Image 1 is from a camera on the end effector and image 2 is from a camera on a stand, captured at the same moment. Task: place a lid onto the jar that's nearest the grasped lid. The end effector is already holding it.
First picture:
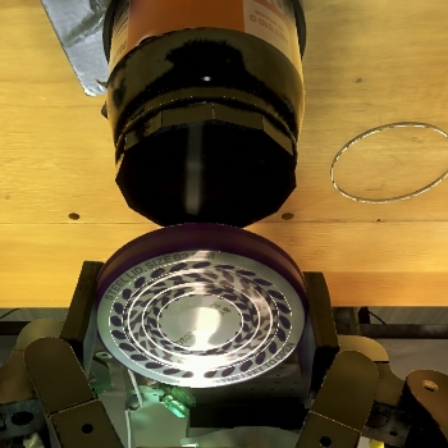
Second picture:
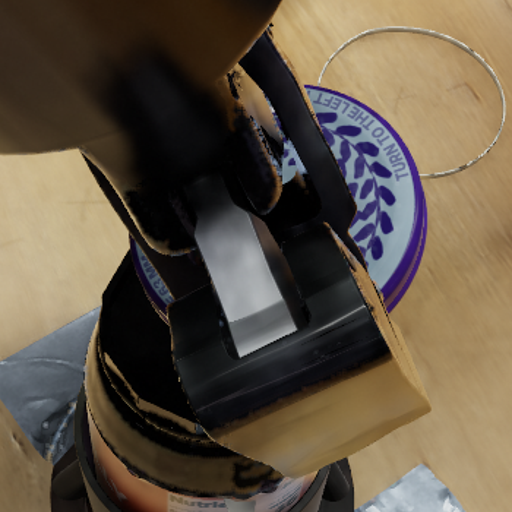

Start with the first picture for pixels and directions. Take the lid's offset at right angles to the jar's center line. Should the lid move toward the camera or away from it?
toward
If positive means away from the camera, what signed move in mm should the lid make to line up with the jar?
-12.1 mm
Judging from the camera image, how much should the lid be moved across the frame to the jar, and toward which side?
2.5 mm toward the right
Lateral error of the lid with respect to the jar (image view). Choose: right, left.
Left
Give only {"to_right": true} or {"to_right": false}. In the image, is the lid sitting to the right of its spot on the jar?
{"to_right": false}
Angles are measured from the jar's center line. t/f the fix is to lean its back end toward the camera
false
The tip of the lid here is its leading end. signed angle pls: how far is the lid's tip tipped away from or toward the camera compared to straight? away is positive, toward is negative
+15°
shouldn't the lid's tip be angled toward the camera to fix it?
yes
